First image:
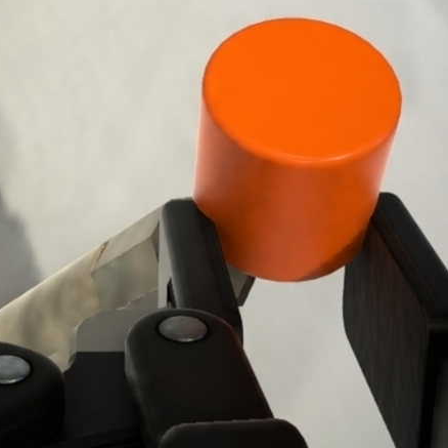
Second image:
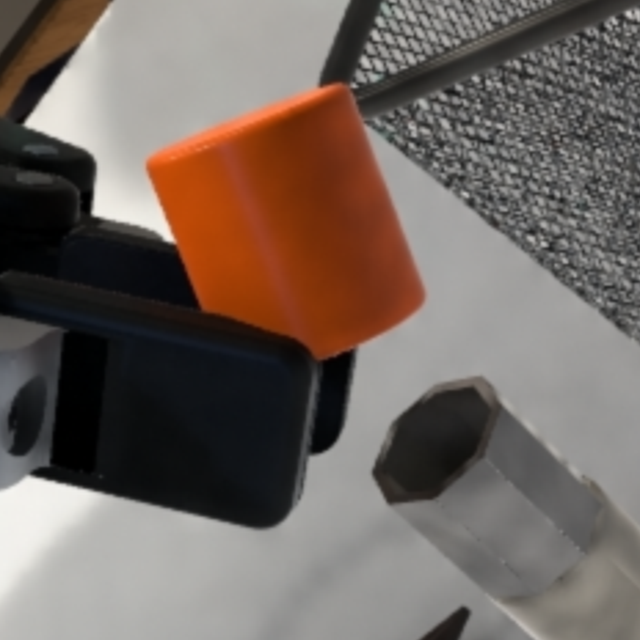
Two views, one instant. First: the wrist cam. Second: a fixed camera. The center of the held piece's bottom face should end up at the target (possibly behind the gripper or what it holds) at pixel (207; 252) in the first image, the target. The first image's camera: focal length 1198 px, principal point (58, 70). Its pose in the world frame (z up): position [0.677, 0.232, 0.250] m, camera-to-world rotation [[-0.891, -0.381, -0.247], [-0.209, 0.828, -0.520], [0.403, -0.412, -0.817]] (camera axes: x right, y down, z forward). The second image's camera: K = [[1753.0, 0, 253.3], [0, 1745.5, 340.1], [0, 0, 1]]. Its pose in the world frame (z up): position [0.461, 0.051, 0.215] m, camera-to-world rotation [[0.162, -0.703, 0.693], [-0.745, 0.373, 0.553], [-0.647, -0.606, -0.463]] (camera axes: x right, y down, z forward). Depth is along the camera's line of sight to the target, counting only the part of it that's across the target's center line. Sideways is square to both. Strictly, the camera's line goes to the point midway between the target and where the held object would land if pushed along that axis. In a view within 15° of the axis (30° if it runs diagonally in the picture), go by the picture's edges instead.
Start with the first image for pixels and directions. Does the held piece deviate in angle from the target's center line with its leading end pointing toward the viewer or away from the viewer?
Away
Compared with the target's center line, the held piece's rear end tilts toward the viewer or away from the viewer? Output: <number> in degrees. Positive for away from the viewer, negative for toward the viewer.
-14
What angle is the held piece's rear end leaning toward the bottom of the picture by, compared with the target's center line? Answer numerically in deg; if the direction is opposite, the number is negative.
-27
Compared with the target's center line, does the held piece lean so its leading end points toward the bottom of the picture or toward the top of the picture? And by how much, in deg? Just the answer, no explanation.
Down, 27 degrees
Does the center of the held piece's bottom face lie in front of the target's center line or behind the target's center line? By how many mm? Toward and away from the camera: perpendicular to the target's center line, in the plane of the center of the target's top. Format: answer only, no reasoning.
In front, 0.1 mm
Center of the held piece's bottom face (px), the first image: (279, 210)
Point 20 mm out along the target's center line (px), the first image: (279, 210)
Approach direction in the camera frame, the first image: [-0.40, 0.41, 0.82]
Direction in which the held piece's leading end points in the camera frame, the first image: [0.03, 0.67, 0.74]
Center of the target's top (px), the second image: (434, 439)
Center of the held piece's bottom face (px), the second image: (328, 337)
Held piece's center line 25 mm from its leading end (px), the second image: (249, 132)
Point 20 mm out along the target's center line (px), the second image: (329, 338)
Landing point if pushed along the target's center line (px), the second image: (434, 439)
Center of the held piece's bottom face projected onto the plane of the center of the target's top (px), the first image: (207, 252)
